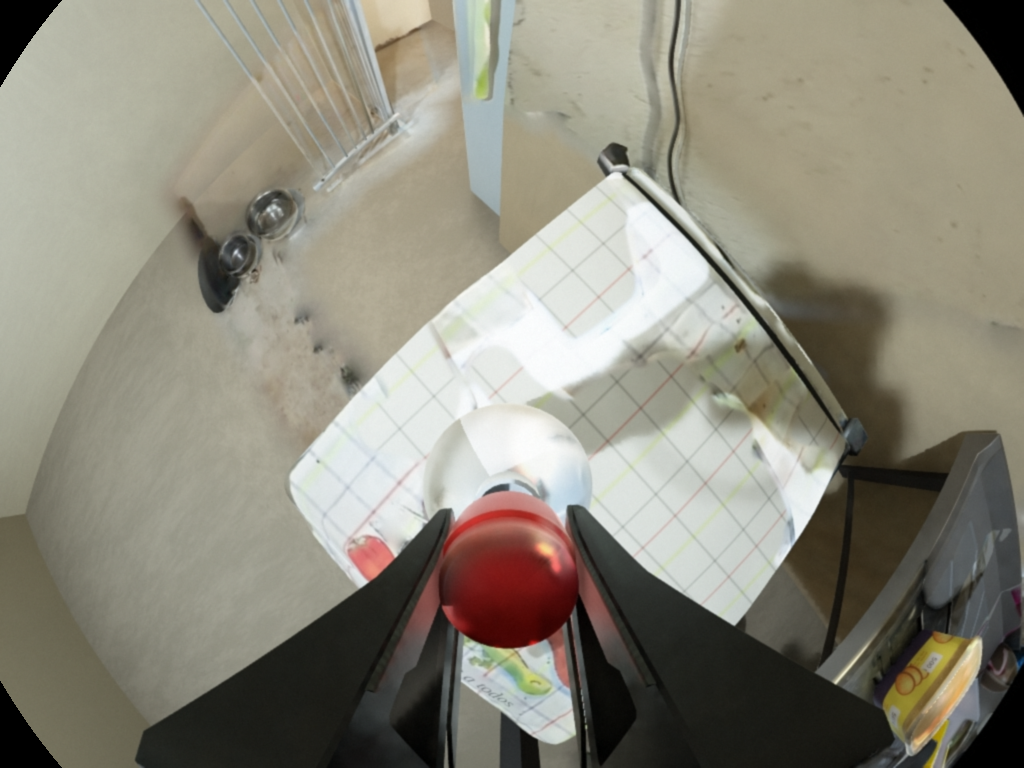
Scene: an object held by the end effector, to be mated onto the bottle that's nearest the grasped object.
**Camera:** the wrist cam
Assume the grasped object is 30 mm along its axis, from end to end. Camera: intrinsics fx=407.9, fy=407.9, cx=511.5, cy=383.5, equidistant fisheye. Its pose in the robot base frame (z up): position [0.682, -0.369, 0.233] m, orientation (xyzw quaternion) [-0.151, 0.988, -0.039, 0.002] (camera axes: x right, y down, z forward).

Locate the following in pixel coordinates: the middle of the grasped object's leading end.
(508,545)

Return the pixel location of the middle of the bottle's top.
(507,513)

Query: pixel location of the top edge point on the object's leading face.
(508,489)

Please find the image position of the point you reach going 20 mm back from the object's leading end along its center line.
(508,574)

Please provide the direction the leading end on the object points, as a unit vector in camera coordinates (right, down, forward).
[-0.01, 0.08, 1.00]

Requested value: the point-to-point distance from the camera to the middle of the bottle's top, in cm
12.7 cm

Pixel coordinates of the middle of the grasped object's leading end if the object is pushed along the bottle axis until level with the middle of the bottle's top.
(508,518)

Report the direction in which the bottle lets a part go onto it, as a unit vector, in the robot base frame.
[0.00, 0.00, -1.00]

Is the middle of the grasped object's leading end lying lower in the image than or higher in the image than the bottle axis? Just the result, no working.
lower

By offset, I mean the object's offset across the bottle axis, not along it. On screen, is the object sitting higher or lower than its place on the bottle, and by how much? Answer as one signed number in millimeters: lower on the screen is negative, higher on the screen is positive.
-1.6 mm

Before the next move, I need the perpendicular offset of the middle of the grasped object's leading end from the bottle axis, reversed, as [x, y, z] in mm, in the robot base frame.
[0.8, -1.5, 0.0]

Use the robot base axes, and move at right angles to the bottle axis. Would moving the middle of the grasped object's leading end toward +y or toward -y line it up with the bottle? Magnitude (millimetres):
1.5 mm -y
